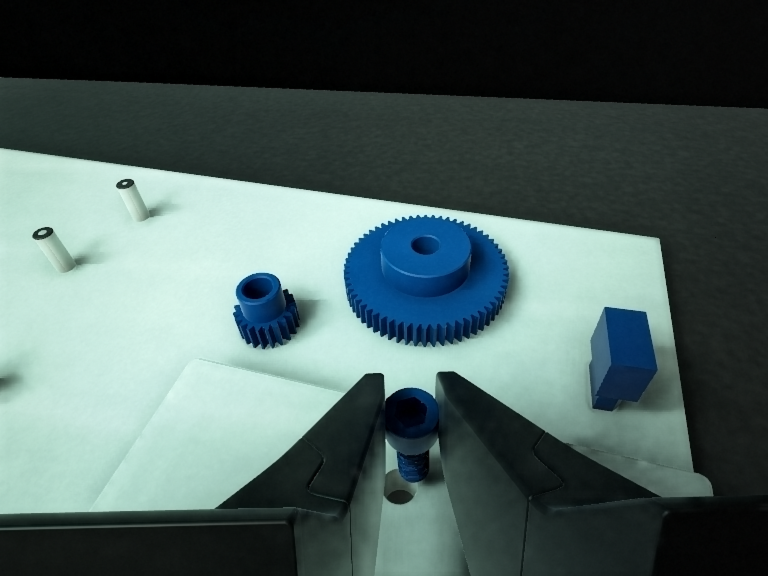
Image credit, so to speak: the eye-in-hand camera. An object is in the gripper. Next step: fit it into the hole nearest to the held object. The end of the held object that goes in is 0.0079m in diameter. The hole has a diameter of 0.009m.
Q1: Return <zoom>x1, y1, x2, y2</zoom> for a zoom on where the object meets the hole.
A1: <zoom>350, 400, 510, 560</zoom>
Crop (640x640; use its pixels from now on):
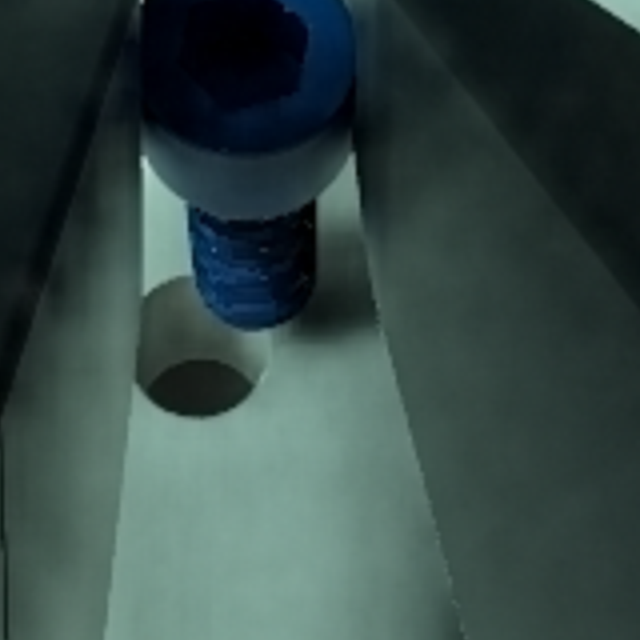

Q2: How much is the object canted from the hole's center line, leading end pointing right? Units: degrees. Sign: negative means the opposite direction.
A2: 1

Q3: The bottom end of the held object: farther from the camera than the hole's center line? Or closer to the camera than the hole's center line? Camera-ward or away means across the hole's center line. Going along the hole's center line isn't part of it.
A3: Farther

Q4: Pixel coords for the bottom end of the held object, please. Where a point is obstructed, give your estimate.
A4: (255, 268)

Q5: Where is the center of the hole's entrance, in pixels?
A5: (197, 343)

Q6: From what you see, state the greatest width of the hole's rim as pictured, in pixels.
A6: 142 px

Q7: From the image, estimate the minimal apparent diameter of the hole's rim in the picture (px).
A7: 138 px

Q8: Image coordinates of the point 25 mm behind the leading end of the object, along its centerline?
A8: (244, 72)

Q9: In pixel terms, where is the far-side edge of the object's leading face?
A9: (252, 208)

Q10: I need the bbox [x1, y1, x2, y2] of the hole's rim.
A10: [127, 274, 268, 415]

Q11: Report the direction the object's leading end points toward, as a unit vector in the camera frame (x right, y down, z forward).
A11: [0.07, 0.69, 0.72]

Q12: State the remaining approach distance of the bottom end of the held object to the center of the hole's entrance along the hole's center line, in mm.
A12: 4.1 mm

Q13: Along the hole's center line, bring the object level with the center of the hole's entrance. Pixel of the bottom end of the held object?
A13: (254, 295)

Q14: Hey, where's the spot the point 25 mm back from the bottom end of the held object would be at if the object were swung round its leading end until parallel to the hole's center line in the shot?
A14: (255, 70)
